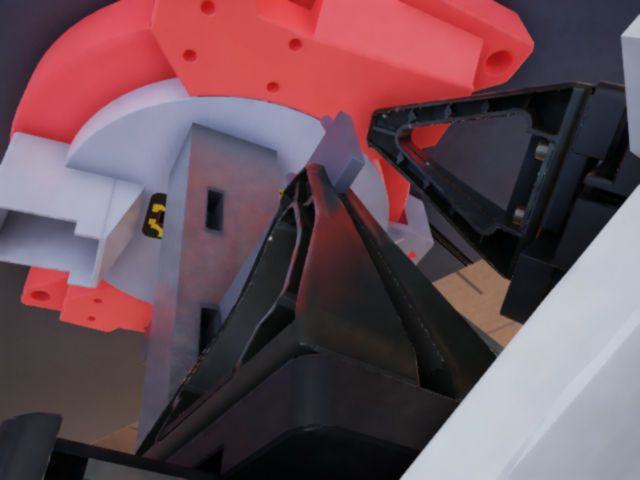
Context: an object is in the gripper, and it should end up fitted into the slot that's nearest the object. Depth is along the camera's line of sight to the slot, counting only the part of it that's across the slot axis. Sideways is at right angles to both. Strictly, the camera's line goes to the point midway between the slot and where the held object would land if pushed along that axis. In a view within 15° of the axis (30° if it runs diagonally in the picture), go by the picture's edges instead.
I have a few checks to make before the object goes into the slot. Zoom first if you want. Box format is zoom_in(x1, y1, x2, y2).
zoom_in(170, 260, 300, 390)
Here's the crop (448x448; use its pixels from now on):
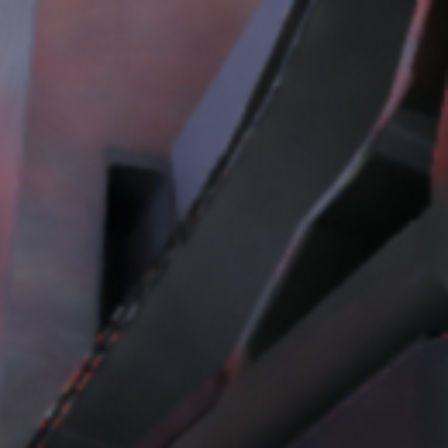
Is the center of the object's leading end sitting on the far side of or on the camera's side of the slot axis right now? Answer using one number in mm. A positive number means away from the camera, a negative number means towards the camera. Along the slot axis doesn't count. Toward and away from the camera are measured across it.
3.6
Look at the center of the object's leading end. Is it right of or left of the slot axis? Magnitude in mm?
Right, 1.8 mm
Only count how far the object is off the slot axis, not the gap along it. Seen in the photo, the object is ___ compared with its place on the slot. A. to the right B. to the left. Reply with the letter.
A
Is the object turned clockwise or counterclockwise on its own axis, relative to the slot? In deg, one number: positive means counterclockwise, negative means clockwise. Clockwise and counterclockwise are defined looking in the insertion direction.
-4
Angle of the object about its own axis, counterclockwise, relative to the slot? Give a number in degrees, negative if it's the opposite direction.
-4
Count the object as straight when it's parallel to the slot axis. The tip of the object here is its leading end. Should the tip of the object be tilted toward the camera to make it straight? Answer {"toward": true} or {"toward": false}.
{"toward": false}
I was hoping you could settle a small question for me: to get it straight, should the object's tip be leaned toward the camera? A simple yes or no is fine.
No
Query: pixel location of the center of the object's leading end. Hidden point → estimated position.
(194, 212)
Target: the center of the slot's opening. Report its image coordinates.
(135, 257)
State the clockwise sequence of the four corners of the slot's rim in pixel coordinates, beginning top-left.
(108, 161), (169, 173), (163, 359), (97, 348)
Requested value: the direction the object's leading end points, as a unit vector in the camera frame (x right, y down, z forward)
[-0.53, 0.78, 0.33]
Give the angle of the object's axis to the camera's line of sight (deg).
59 degrees
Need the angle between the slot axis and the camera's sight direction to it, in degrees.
35 degrees
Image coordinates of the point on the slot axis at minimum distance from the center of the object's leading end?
(155, 229)
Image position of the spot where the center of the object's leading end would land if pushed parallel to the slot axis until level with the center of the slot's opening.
(174, 240)
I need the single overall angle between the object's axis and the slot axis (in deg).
22 degrees
